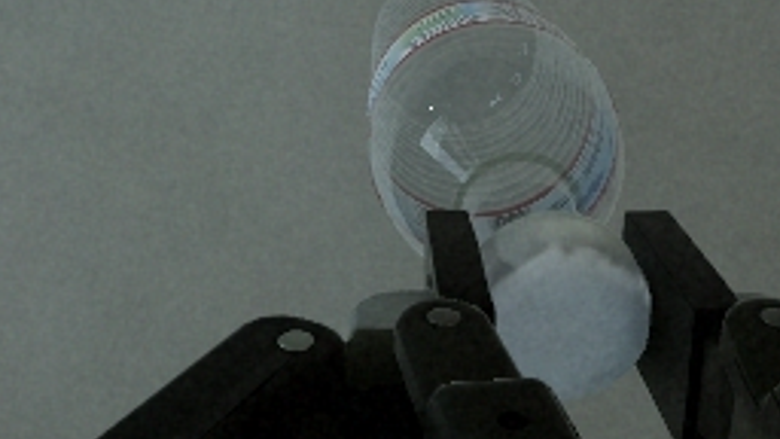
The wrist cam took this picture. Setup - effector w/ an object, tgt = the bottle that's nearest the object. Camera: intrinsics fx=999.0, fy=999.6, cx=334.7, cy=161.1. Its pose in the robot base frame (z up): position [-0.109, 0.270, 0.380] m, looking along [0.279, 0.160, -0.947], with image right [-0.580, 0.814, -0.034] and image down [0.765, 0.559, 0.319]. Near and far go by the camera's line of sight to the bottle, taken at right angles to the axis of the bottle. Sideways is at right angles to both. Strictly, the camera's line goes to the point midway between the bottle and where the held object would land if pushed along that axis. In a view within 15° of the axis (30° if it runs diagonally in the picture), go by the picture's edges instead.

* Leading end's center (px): (549,291)
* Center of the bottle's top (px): (525,233)
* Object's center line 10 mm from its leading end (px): (561,321)
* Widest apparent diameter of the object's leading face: 178 px
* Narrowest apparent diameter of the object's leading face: 156 px
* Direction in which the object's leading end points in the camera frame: [0.02, -0.33, 0.94]
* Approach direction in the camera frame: [0.03, -0.32, 0.95]
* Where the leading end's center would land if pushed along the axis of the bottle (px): (516,204)
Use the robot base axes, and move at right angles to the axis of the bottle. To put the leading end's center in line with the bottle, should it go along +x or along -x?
+x
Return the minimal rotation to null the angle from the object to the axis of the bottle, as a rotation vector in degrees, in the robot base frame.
[1, 0, 0]
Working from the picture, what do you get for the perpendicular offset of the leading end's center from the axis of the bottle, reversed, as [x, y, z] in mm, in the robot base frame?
[3.9, 5.5, 0.0]
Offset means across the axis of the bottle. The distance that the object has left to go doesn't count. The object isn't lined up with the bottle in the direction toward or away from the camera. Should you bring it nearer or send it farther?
Farther
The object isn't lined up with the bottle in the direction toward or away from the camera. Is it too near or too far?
Too near
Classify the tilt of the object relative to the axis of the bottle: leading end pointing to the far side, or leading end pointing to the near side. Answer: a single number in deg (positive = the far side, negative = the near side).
-1
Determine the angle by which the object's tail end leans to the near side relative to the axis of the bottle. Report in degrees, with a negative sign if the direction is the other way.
-1
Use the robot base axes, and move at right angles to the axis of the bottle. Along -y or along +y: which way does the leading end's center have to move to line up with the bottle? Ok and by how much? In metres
+y, 0.0055 m
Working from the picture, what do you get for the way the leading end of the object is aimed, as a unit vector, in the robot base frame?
[0.00, -0.02, -1.00]
